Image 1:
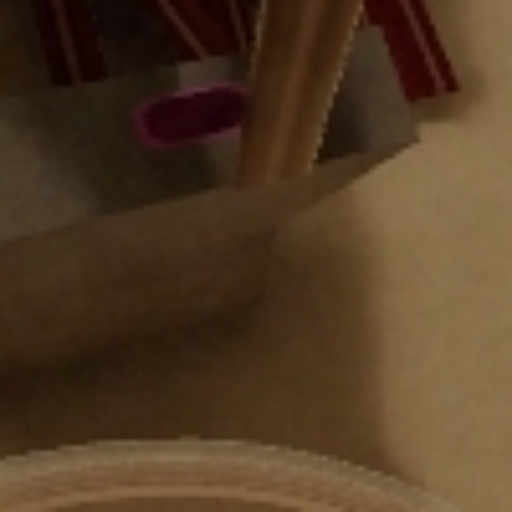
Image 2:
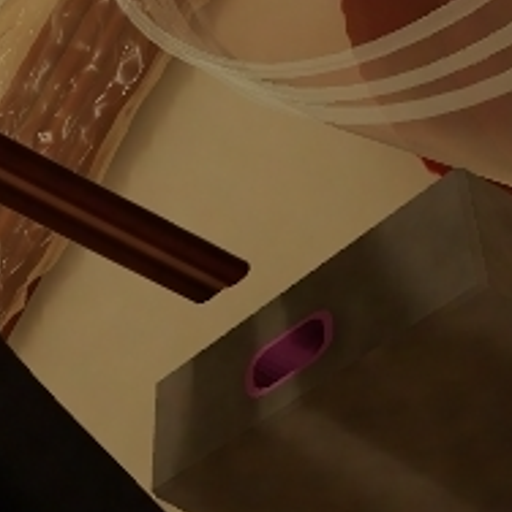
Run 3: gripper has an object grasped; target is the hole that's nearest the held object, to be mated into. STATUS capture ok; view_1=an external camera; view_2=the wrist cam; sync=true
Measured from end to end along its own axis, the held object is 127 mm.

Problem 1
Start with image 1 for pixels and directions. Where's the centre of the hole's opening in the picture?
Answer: x=197, y=114
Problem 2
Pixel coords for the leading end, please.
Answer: x=272, y=173
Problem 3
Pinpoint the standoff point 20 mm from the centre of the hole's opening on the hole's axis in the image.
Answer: x=255, y=58
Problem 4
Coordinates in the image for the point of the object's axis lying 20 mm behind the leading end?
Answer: x=292, y=90
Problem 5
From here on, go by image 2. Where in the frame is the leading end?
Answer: x=221, y=282
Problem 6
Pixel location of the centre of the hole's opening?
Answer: x=287, y=354
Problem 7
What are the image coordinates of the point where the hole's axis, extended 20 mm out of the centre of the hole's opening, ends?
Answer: x=58, y=228
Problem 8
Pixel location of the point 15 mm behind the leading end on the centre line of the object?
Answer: x=72, y=206
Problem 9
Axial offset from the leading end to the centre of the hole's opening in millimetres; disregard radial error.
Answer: 3.7 mm
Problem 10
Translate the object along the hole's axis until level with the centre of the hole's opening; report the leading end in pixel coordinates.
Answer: x=260, y=304
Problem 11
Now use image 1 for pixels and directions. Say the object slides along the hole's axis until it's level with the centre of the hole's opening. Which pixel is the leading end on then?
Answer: x=261, y=181
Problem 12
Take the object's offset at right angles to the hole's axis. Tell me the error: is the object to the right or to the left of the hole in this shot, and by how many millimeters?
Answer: To the right, 5.1 millimeters
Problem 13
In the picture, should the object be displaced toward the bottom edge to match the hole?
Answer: No
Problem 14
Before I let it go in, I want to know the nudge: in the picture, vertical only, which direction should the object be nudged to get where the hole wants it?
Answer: Up
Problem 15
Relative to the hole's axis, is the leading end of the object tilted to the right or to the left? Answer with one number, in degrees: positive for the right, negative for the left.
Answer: +9.4
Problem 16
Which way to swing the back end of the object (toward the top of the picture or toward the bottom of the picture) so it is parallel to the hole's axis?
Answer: down
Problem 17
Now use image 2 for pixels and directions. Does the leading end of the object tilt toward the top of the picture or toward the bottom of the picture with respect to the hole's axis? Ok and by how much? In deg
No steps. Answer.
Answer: up, 1.5°
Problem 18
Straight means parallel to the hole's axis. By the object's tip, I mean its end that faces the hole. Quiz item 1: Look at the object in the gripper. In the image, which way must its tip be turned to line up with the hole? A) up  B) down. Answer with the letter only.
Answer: B
